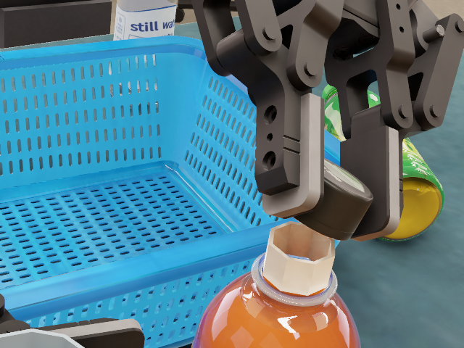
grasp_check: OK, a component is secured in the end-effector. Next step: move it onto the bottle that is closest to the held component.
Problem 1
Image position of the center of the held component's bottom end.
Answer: (311, 215)
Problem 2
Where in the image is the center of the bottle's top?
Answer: (302, 242)
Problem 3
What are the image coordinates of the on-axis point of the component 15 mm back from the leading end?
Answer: (333, 179)
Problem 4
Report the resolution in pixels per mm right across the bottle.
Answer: 2.8
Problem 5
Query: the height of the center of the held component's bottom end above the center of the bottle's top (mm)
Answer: 13.3 mm
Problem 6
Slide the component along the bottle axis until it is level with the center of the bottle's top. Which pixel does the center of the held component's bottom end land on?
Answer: (304, 245)
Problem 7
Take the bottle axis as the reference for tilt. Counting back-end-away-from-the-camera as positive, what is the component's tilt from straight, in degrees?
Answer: 16 degrees
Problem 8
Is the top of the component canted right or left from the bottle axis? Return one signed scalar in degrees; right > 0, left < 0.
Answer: 18
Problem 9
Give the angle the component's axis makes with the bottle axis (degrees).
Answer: 24 degrees
